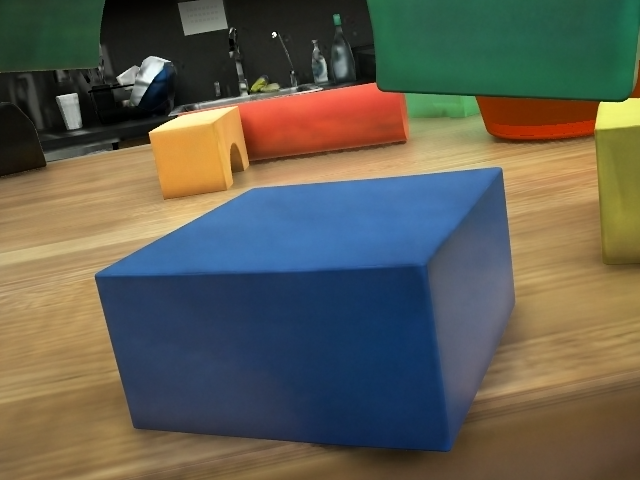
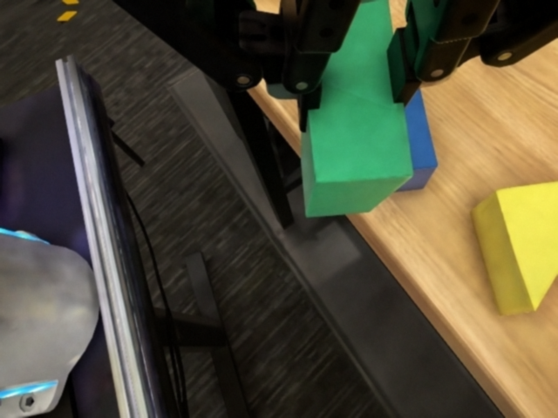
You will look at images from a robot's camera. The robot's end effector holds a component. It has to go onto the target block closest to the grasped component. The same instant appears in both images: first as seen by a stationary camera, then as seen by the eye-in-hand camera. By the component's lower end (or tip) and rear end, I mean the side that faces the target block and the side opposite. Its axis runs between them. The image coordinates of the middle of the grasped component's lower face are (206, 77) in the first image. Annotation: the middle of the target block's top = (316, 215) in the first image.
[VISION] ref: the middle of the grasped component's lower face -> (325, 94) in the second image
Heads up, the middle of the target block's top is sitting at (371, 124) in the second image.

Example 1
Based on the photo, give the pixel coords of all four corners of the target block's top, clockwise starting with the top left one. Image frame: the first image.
(87, 275), (252, 186), (506, 166), (428, 266)

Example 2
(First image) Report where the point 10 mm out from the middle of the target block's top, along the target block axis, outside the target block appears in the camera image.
(309, 174)

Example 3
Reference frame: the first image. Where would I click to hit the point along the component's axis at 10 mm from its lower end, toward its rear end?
(204, 22)

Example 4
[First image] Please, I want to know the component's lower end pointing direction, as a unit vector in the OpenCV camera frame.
[-0.02, 0.97, 0.25]

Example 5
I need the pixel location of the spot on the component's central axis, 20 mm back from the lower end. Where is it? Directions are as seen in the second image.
(328, 76)

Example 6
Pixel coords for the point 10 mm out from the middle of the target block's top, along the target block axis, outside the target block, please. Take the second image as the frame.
(373, 116)

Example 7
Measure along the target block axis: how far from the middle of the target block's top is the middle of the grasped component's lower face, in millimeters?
37 mm

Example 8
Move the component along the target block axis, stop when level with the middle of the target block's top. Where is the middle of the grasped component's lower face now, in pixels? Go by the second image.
(325, 127)

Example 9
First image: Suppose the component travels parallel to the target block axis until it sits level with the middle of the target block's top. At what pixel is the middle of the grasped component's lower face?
(243, 260)

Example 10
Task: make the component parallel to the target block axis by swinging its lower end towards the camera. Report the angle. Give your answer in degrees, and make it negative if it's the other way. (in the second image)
8

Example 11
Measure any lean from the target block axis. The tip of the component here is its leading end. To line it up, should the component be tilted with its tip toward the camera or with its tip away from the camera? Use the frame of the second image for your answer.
Tilt it 8° with its tip toward the camera.

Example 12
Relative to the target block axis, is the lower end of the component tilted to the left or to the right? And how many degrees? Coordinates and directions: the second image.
7° left

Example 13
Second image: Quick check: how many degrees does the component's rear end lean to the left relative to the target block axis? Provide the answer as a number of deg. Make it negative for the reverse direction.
-7

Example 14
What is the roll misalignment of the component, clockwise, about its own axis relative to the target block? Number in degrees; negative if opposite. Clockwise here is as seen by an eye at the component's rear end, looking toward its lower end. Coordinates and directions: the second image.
0

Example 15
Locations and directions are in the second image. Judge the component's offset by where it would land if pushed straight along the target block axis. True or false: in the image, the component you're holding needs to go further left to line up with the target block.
False
